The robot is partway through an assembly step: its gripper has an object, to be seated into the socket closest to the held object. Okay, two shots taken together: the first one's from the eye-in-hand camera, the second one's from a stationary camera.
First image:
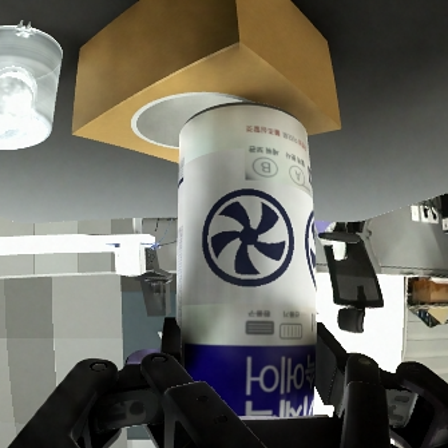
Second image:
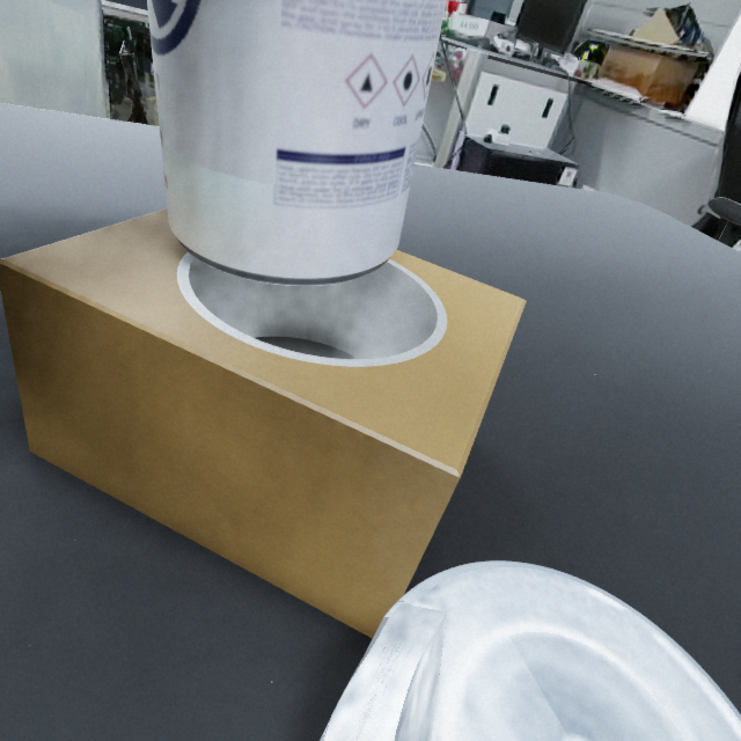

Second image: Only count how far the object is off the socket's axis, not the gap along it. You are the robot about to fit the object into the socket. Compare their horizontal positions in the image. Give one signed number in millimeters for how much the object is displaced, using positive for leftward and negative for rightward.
+10 mm
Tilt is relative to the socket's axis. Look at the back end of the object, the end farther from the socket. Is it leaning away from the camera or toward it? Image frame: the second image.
Toward it
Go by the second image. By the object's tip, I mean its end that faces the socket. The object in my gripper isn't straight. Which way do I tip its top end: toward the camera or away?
Away from the camera.
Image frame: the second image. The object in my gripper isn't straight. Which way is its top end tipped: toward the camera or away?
Toward the camera.
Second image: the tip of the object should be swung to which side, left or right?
left
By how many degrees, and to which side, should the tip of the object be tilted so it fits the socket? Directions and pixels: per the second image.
5° to the left
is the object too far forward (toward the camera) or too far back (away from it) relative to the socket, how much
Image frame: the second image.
too far back, 17 mm
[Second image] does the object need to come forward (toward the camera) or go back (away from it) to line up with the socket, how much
forward, 17 mm
